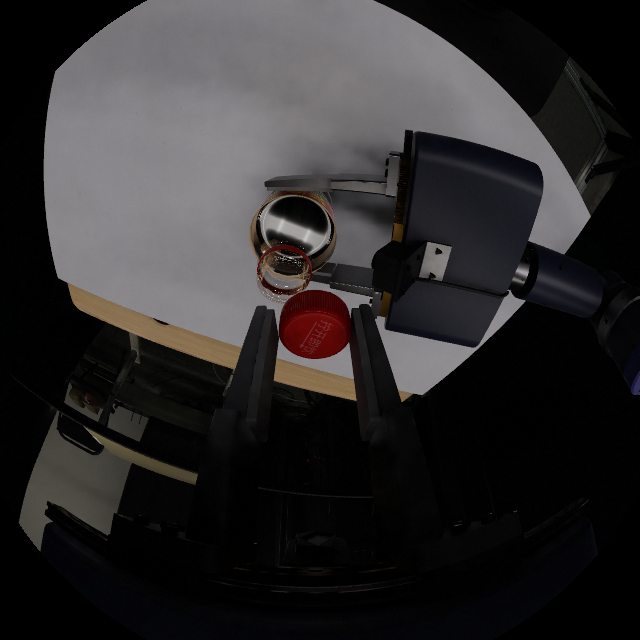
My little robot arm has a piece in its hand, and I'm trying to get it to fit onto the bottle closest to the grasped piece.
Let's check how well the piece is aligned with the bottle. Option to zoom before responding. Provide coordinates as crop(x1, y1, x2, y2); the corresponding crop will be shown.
crop(230, 200, 410, 380)
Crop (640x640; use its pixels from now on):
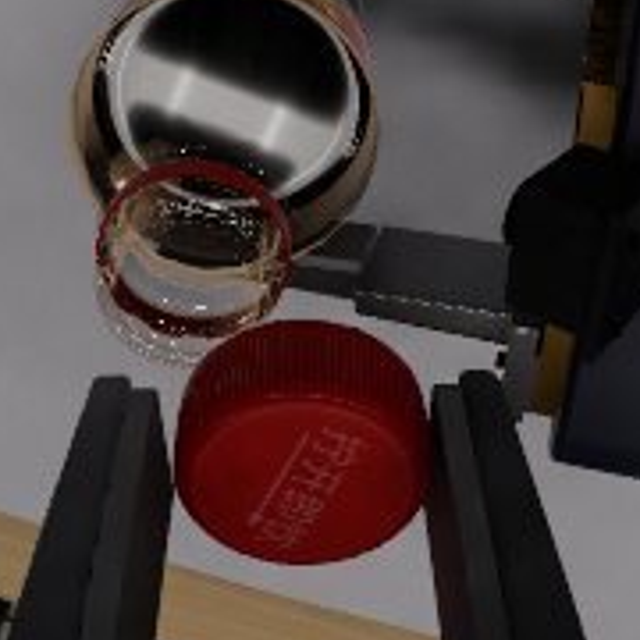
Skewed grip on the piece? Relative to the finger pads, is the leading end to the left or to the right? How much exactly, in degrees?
0 degrees
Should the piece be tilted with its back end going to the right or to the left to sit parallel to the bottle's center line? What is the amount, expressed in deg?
left, 1 degree
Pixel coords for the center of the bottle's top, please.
[183, 301]
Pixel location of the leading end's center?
[302, 416]
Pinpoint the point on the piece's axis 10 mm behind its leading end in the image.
[302, 474]
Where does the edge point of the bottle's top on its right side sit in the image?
[270, 312]
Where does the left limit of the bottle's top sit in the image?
[96, 292]
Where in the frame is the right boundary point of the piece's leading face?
[421, 429]
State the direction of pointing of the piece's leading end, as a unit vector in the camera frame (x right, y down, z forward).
[-0.01, -0.67, 0.75]
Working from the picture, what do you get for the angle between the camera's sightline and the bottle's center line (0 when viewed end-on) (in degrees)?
35 degrees
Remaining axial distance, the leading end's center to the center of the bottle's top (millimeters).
23.2 mm
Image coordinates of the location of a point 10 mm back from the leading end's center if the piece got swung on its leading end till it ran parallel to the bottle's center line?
[301, 475]
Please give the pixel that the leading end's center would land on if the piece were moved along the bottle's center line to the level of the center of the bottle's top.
[305, 308]
